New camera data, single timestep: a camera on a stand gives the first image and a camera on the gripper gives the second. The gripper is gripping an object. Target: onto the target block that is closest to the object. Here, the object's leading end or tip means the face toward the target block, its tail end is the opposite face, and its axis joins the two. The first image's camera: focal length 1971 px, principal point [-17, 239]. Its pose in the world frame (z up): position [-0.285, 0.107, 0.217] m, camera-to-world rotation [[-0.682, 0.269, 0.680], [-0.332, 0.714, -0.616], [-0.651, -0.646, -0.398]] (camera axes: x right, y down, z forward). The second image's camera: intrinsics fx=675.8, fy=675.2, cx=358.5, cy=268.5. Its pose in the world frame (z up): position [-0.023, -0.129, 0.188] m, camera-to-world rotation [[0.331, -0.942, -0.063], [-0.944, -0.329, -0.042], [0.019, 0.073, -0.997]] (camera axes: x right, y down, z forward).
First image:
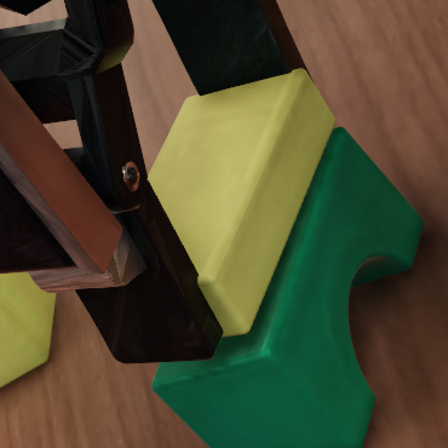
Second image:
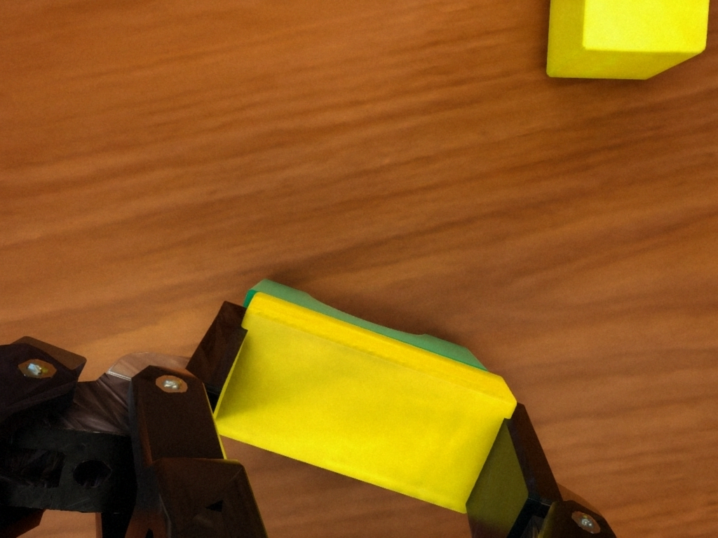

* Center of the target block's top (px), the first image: [247, 252]
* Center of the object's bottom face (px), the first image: [233, 235]
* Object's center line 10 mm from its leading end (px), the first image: [208, 197]
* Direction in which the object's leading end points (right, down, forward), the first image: [0.54, 0.71, 0.45]
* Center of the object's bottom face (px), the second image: [360, 389]
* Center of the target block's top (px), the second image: [350, 388]
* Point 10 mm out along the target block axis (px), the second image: [350, 399]
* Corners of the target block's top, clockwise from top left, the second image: [247, 287], [492, 371], [450, 486], [207, 404]
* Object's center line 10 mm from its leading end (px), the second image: [361, 407]
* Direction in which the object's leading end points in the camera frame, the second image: [-0.03, -0.22, 0.98]
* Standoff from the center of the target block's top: 4 mm
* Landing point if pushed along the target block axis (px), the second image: [360, 385]
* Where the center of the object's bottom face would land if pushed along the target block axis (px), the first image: [244, 246]
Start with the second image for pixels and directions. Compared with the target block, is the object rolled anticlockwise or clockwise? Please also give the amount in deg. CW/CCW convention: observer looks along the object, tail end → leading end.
1° clockwise
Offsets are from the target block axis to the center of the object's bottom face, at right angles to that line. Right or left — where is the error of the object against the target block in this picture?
Right
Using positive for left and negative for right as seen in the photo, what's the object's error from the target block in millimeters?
-2 mm
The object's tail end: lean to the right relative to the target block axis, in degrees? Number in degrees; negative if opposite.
+1
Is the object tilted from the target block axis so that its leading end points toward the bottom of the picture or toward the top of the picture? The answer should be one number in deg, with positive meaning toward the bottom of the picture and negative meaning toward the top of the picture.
-8
